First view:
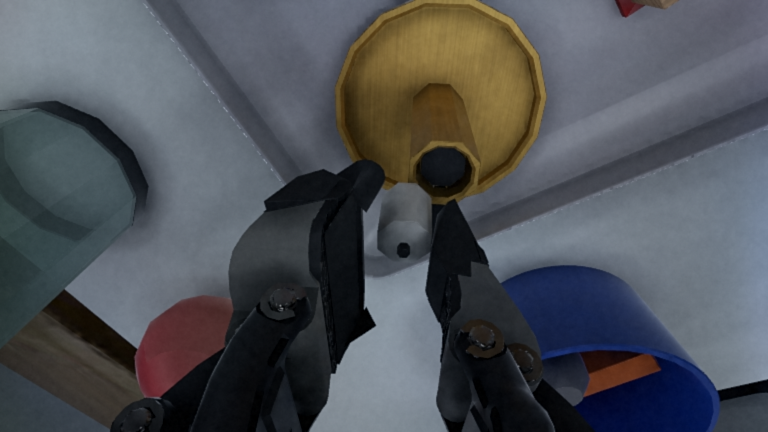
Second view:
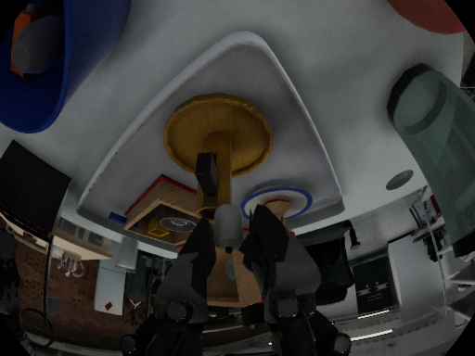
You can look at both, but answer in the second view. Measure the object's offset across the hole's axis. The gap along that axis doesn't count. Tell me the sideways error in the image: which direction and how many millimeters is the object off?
Right, 9.7 mm
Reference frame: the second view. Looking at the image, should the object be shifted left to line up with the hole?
Yes
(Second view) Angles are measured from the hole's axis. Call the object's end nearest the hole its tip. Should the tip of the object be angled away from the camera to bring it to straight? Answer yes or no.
no
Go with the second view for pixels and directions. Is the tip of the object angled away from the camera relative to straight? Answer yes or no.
yes
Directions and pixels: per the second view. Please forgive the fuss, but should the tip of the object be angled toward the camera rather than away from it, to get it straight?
Yes
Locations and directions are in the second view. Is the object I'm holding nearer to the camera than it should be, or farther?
It's nearer than it should be.
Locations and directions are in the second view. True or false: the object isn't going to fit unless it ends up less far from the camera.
False
